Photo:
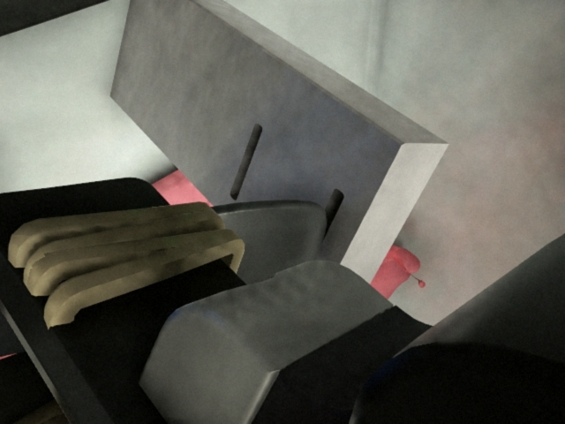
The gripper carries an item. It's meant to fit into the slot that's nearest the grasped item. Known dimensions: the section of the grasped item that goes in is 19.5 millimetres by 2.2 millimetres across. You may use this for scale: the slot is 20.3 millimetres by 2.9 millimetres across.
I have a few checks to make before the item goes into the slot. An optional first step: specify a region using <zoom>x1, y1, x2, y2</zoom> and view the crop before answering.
<zoom>190, 150, 370, 330</zoom>
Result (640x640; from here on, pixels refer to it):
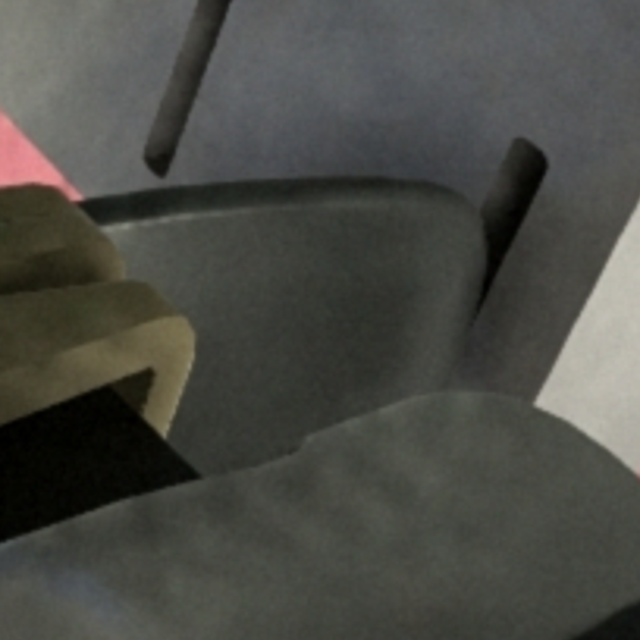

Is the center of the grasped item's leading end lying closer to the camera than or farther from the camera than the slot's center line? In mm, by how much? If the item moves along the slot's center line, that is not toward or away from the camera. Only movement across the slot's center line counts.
Closer, 0.7 mm

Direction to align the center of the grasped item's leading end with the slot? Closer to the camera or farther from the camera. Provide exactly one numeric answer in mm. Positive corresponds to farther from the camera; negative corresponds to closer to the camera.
0.7

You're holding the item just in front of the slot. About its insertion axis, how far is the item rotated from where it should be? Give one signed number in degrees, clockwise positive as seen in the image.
-9°

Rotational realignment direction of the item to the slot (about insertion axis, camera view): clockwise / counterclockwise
clockwise

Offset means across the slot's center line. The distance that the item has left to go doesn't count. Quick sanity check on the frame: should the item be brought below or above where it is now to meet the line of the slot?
Above

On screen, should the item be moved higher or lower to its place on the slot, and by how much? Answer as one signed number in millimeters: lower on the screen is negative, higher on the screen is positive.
+1.5 mm
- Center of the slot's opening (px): [465, 290]
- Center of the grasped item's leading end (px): [462, 317]
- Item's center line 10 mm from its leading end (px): [340, 341]
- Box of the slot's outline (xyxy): [394, 137, 543, 432]
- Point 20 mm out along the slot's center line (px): [204, 334]
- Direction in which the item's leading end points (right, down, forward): [0.70, -0.09, 0.70]
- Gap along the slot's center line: 1.4 mm
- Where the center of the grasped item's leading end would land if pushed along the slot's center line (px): [478, 314]
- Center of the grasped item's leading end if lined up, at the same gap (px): [449, 292]
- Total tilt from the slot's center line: 1°
